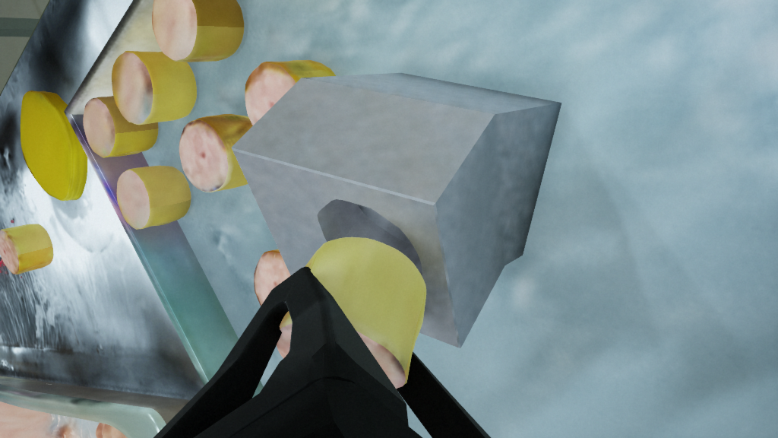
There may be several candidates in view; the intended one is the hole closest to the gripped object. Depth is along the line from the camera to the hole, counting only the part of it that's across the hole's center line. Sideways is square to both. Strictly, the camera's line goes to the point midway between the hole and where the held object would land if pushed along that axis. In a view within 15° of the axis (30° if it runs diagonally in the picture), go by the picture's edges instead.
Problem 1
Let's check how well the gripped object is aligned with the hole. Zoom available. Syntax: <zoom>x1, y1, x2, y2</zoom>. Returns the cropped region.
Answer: <zoom>250, 130, 540, 420</zoom>
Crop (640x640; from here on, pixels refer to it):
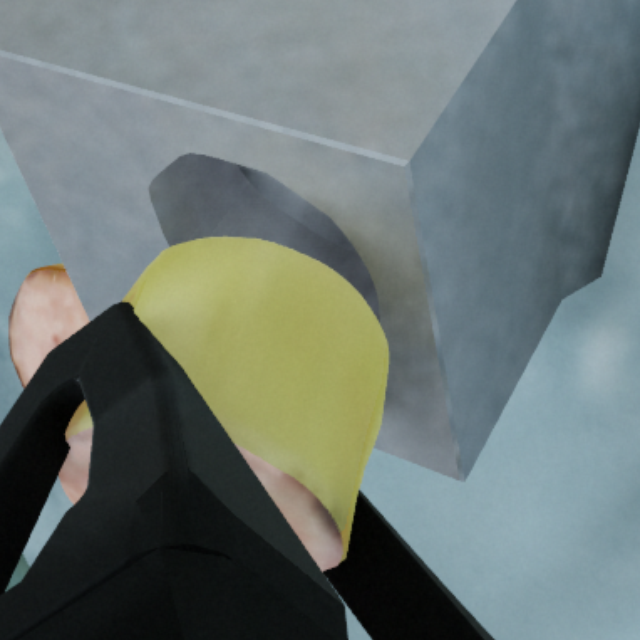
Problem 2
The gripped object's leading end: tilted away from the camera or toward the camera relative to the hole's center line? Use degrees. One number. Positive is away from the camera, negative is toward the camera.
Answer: 9
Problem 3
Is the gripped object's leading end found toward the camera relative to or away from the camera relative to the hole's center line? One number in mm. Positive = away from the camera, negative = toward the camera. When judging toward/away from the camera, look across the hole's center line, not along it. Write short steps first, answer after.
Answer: Leading end at (268, 310), hole at (265, 256)
Gap along the axis ≈ 10.4 mm
Pushed straight in, it lands at (305, 257)
Its miss has a component of 22.6 px toward the camera
Scale that way ≈ 3.48 px/mm
Offset = 22.6 / 3.48 = 6.5 mm
=> -6.5
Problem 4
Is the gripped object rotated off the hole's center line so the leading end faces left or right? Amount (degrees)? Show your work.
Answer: Leading end at (268, 310)
10 mm back along its center line: (247, 368)
If it were straight, that would be at (230, 365)
The difference has a component of 15.9 px right
At about 7.47 px/mm, that's 15.9 / 7.47 = 2.1 mm
Its tail end leans asin(2.1 / 10) = 12° that way, so its leading end points left
=> Left, 12 degrees
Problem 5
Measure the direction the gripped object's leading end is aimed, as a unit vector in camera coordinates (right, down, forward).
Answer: [0.26, -0.72, 0.65]
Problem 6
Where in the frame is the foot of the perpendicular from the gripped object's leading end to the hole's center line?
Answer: (228, 308)
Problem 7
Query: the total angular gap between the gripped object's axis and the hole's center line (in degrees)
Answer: 15 degrees
